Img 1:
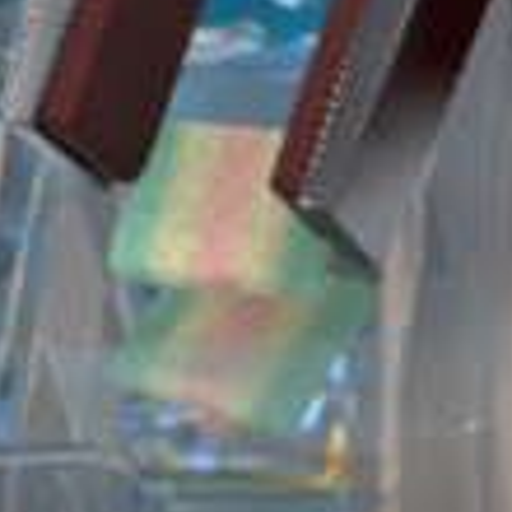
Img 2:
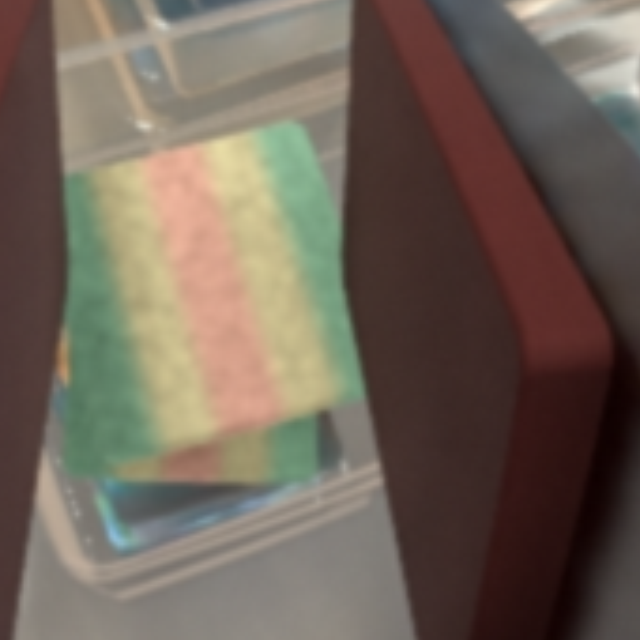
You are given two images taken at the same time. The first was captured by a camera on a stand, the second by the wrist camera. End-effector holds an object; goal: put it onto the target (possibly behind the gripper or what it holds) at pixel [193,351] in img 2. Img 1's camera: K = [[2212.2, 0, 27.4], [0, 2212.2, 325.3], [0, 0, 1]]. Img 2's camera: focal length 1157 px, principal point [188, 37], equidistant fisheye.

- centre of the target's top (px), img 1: [240, 323]
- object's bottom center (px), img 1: [230, 217]
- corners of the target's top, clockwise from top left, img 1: [194, 233], [376, 280], [291, 423], [102, 368]
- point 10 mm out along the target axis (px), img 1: [233, 252]
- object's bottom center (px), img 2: [208, 293]
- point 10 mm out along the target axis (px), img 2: [202, 311]
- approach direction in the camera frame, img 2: [-0.06, 0.55, 0.83]
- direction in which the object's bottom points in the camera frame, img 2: [0.00, 0.55, 0.83]
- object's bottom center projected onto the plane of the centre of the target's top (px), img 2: [194, 354]
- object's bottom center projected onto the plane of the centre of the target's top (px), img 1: [240, 322]
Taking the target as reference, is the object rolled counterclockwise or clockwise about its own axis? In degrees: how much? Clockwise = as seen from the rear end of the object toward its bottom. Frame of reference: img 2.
16° counterclockwise
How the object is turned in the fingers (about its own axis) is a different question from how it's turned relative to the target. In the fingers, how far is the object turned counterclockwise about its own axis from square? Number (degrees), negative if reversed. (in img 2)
15
